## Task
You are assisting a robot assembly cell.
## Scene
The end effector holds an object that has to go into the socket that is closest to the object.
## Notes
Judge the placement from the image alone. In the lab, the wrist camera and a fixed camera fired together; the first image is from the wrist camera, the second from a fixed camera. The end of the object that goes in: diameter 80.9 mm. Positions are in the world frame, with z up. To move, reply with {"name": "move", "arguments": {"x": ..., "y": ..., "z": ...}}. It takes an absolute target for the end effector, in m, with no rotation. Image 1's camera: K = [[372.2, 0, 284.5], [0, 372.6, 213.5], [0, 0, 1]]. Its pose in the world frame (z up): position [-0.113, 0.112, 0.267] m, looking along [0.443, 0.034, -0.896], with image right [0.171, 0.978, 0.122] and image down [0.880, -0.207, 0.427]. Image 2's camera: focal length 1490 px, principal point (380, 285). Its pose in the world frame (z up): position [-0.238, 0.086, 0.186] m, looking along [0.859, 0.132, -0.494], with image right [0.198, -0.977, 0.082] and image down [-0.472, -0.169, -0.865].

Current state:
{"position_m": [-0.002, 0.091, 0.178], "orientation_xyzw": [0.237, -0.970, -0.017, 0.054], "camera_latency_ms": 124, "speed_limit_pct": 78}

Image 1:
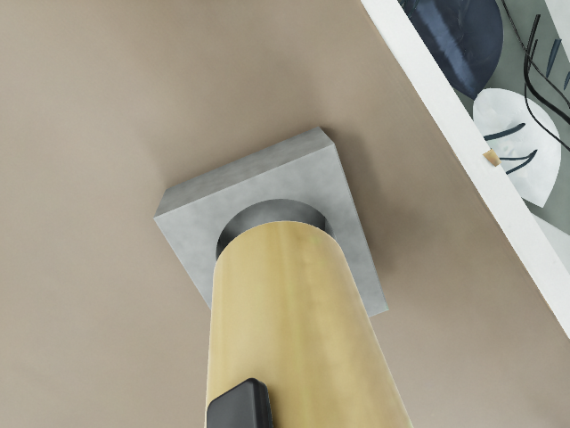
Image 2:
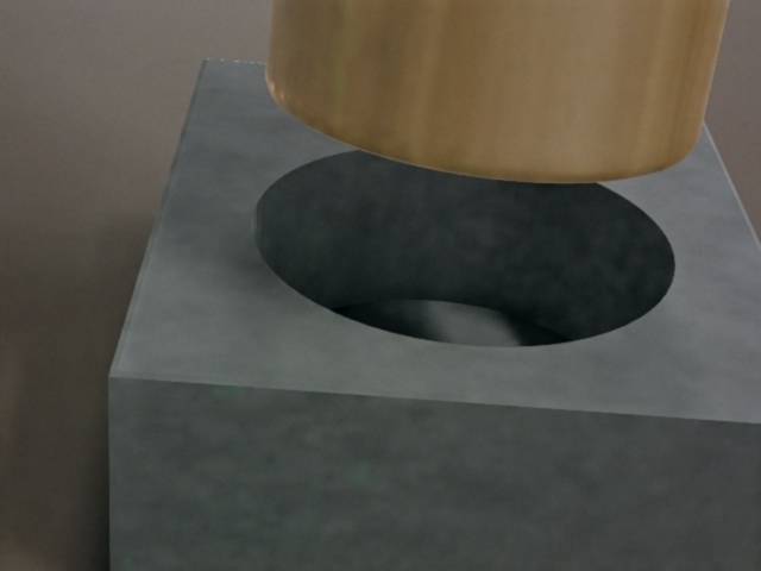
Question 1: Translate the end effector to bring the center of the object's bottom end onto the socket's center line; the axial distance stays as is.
{"name": "move", "arguments": {"x": 0.002, "y": 0.091, "z": 0.178}}
